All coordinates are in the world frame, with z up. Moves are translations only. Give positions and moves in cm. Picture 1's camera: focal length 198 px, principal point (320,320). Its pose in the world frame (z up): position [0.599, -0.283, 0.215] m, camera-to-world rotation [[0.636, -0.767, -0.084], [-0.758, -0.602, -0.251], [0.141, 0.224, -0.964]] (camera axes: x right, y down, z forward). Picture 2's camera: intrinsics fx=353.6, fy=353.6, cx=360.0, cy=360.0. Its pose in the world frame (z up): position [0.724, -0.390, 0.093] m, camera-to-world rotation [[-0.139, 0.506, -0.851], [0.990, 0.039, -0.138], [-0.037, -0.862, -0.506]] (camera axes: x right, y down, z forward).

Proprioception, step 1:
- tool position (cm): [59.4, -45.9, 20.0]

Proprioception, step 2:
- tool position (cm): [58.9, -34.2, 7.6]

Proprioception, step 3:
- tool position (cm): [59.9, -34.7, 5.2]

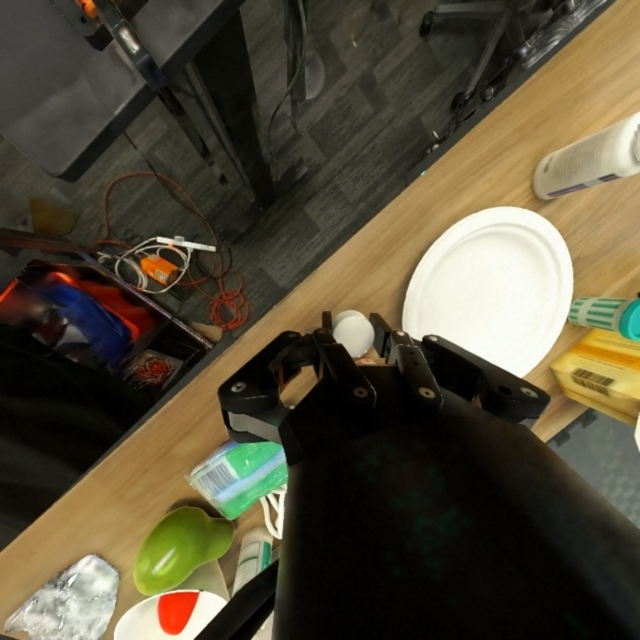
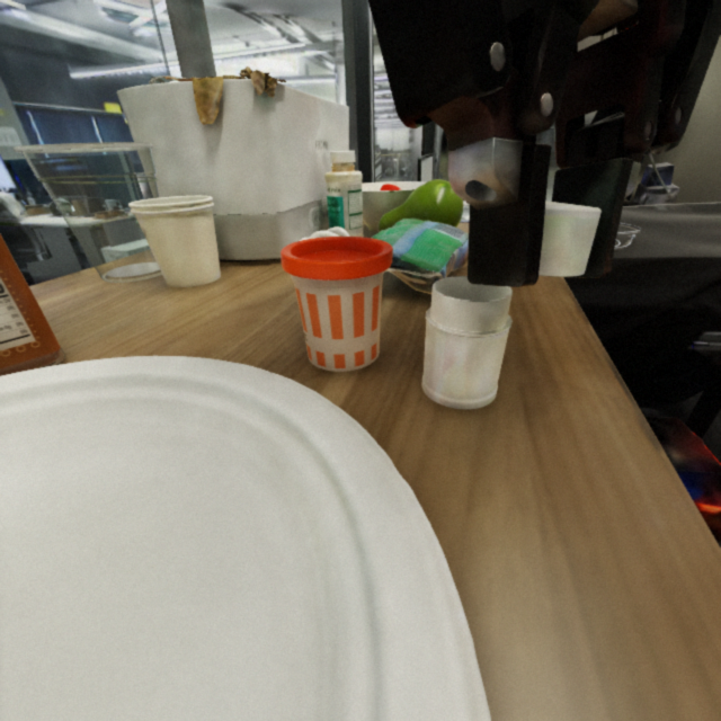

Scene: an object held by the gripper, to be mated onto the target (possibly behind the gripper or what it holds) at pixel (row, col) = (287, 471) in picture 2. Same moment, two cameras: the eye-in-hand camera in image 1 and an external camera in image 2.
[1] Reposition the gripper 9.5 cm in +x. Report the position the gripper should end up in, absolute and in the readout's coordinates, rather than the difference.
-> [69.4, -34.7, 5.2]
